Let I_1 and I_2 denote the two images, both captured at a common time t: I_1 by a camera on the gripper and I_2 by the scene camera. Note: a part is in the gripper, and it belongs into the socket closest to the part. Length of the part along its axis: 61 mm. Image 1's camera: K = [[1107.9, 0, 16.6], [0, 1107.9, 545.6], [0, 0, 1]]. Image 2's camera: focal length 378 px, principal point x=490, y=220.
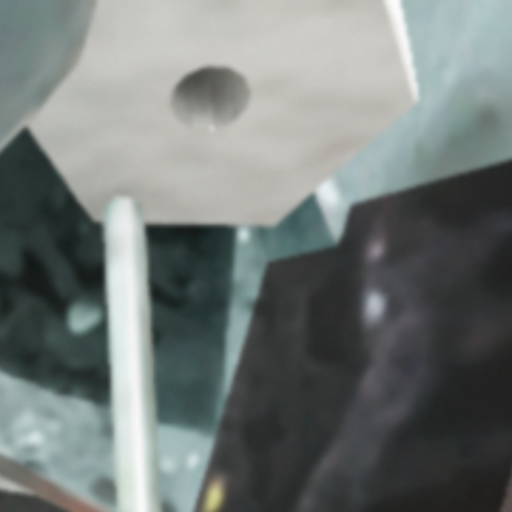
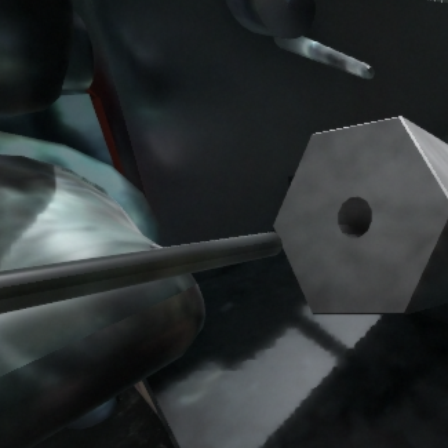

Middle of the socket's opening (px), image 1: x=210, y=98
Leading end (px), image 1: x=123, y=205
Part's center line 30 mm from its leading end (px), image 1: x=136, y=465
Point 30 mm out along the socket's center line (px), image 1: x=228, y=322
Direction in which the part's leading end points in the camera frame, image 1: [-0.02, -0.96, 0.28]
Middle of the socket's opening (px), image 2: x=354, y=217
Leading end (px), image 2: x=275, y=243
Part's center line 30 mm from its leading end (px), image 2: x=49, y=283
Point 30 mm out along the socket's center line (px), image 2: x=200, y=197
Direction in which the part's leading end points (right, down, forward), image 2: [0.28, -0.09, 0.95]
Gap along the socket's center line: 10.7 mm
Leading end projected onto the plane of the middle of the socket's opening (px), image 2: x=319, y=244
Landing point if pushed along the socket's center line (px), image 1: x=121, y=133
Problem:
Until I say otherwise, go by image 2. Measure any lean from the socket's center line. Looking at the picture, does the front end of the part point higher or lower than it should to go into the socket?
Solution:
higher
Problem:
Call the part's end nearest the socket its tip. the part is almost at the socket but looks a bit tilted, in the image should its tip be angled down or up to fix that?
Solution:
its tip should be angled down.
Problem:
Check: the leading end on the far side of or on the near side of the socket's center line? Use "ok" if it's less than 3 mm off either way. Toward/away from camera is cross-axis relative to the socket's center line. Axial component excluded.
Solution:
Far side
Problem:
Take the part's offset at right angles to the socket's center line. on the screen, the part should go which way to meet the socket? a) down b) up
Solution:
b
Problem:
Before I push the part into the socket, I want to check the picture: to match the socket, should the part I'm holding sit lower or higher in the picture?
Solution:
higher
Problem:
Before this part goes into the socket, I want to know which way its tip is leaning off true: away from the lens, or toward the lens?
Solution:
Away from the lens
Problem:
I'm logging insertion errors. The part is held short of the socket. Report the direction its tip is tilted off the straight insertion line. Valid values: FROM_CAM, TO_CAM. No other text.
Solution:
FROM_CAM
